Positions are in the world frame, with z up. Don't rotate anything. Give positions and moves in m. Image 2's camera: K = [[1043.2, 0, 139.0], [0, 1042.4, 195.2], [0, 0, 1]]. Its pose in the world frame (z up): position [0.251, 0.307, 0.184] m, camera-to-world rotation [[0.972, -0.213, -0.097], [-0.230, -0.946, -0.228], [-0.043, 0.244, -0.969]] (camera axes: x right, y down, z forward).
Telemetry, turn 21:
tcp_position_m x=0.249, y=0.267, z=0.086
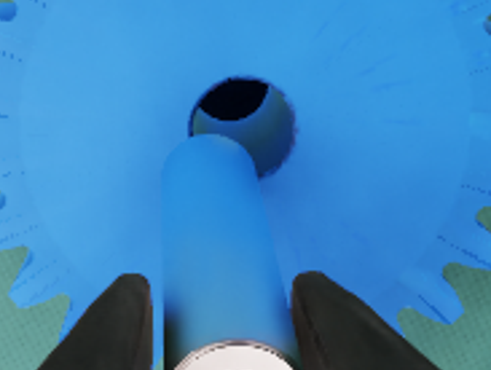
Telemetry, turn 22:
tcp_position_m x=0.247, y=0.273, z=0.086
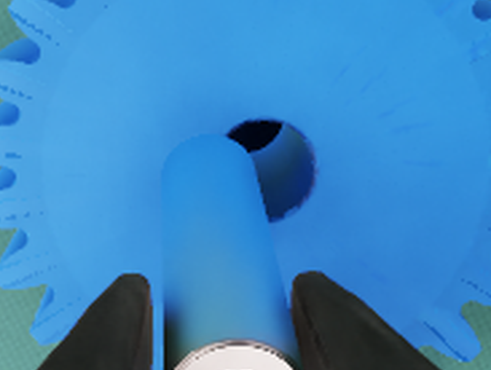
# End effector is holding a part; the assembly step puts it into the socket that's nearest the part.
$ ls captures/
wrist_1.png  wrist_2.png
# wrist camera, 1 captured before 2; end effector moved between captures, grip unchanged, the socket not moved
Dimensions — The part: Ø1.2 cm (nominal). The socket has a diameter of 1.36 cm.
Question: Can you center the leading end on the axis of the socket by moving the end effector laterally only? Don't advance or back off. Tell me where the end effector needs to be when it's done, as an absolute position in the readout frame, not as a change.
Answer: x=0.254, y=0.270, z=0.086
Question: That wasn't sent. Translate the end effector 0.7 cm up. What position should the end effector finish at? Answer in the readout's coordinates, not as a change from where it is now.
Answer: x=0.247, y=0.273, z=0.093
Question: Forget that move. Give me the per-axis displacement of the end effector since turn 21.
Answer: x=-0.002, y=0.006, z=0.000
